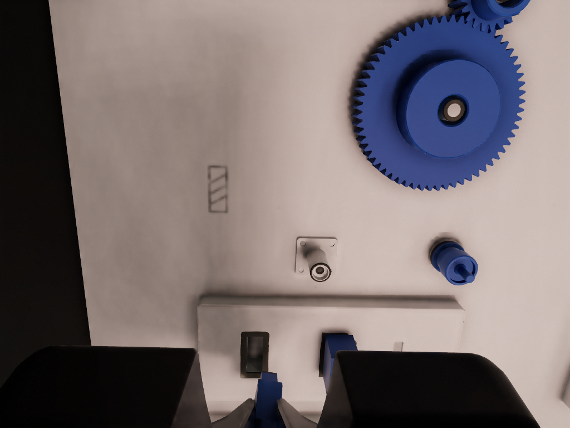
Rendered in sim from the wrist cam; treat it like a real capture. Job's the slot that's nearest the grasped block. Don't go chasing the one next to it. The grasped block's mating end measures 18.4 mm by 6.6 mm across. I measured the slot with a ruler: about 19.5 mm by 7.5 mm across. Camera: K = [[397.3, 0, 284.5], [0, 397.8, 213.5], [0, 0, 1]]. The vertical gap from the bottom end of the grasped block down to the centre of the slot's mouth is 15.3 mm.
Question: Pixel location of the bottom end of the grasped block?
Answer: (265, 392)
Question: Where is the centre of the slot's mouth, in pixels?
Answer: (254, 355)
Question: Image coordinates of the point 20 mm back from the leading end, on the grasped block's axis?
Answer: (264, 422)
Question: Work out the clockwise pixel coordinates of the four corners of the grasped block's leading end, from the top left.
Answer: (261, 370), (277, 373), (268, 415), (253, 412)
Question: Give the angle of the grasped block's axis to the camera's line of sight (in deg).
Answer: 29 degrees
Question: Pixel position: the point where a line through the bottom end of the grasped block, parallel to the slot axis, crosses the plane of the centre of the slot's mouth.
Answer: (265, 368)
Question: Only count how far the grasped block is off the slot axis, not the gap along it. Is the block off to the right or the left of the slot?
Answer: It's off to the right.
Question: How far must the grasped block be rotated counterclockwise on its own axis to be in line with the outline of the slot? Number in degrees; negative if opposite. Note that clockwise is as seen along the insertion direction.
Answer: 9
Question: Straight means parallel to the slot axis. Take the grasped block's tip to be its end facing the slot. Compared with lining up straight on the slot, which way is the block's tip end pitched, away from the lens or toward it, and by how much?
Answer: Away from the lens, 13°
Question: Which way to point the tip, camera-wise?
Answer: Toward the camera.
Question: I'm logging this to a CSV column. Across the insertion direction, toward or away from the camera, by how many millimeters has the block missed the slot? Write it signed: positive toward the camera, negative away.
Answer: -6.7
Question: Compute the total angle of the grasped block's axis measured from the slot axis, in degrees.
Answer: 13 degrees
